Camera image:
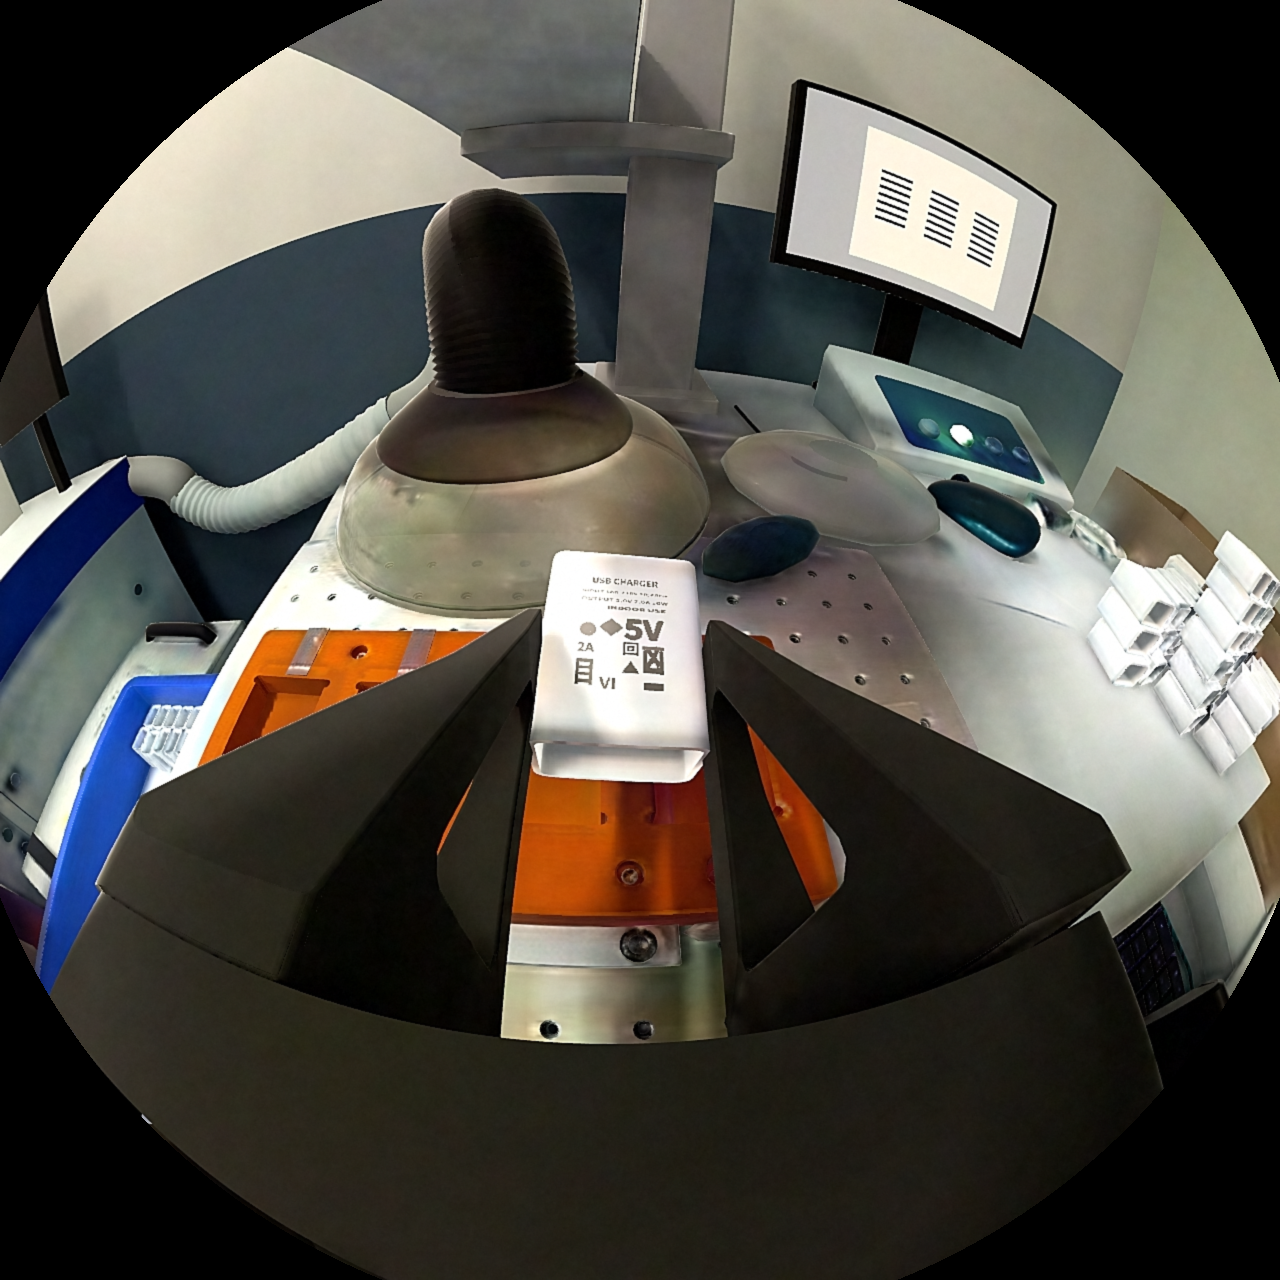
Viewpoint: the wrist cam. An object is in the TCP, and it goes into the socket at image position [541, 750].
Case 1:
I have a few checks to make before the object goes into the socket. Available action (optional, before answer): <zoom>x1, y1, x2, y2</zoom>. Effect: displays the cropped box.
<zoom>300, 510, 800, 1010</zoom>
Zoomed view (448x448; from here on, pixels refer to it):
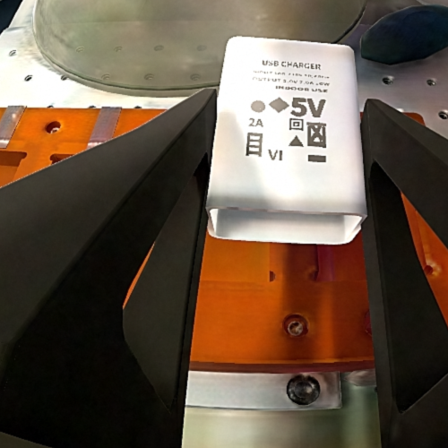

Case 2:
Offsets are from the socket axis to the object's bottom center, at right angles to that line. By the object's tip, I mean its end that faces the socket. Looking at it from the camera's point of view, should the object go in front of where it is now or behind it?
behind

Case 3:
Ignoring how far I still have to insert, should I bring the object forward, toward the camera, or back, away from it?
I should bring it back.

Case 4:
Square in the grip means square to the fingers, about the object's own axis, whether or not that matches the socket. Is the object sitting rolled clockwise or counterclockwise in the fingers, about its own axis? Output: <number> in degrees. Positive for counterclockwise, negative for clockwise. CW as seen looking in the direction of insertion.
0

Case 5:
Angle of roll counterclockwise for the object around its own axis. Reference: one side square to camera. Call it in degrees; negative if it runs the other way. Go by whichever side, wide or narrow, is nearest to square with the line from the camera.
+7

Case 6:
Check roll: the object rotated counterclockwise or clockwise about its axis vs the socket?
clockwise

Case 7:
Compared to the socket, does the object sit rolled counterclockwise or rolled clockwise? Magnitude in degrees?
clockwise, 2 degrees

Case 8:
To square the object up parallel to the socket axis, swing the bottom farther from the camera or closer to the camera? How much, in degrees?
closer, 12 degrees

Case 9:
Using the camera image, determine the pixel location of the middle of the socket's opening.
[216, 215]

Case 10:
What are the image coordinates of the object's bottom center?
[282, 159]

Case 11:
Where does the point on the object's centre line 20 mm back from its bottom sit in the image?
[289, 120]

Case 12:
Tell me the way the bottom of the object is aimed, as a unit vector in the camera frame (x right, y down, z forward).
[-0.12, 0.53, 0.84]

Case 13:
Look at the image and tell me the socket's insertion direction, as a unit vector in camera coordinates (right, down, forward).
[-0.07, 0.70, 0.71]

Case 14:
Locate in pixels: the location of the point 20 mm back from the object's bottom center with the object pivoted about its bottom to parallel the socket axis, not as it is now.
[284, 105]

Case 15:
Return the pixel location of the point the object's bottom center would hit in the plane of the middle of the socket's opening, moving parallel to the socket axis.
[279, 220]

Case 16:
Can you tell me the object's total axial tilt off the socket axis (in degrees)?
12 degrees
